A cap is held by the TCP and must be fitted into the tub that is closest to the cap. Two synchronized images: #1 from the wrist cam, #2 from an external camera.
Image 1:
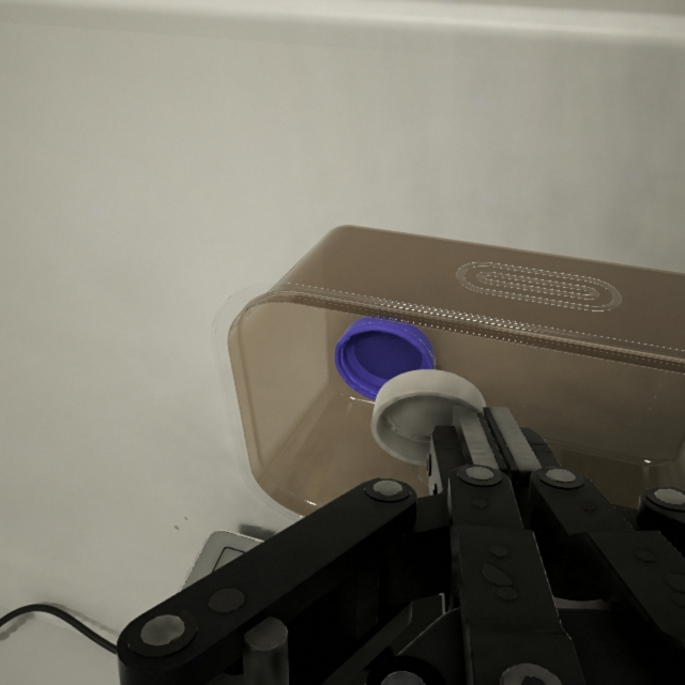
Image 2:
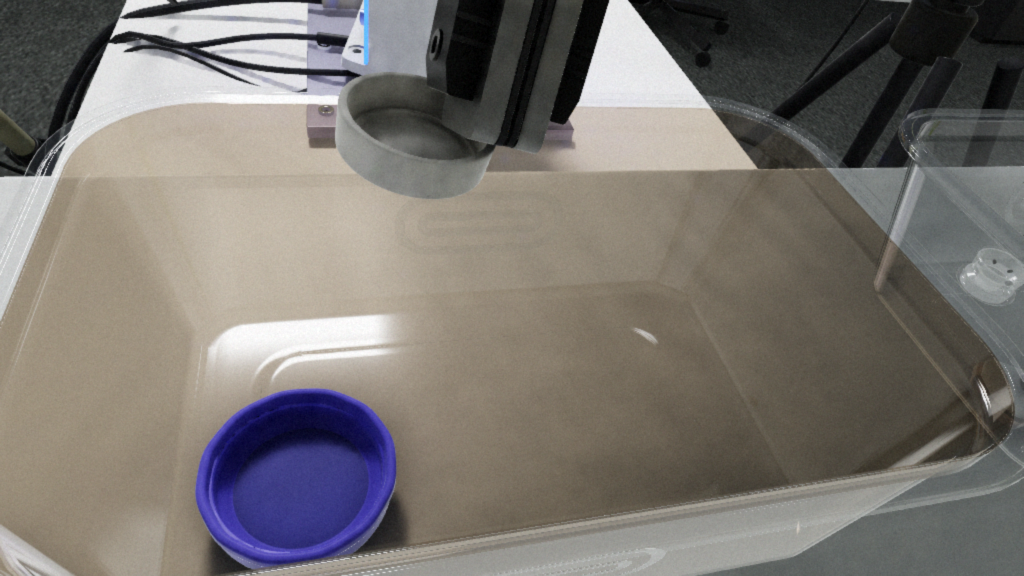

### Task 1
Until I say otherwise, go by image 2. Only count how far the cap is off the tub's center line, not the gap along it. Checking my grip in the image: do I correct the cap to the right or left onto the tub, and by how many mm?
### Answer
Right, 24.0 mm

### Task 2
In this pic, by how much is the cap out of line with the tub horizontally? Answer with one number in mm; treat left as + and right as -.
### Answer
+24.0 mm

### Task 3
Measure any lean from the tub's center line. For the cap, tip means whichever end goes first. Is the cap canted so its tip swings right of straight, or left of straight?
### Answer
Left

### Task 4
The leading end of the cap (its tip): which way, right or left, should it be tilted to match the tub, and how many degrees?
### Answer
Right, 10°

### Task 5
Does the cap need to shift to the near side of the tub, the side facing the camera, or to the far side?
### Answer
near

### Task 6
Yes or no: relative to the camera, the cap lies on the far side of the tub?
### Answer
Yes
